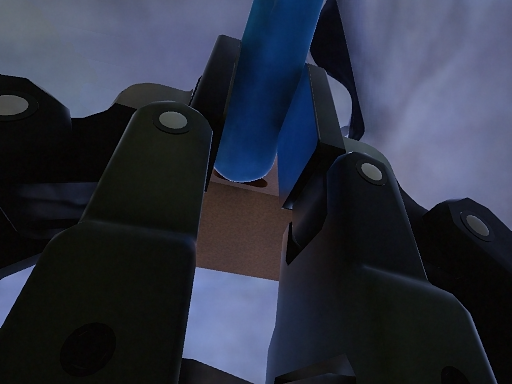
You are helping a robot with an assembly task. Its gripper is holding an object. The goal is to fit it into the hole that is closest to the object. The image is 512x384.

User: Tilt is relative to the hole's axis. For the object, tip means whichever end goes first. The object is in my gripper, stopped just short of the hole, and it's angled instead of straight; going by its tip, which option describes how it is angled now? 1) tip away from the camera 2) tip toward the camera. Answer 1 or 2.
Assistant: 1
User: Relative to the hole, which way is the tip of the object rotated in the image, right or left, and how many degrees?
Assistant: Left, 2 degrees
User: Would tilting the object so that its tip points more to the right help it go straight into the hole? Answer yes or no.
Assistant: yes
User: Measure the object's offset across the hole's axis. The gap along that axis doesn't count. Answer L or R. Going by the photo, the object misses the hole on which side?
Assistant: L
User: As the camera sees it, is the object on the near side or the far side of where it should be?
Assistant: the near side
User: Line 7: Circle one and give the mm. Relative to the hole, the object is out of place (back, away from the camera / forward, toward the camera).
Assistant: Forward, toward the camera, 14.1 mm
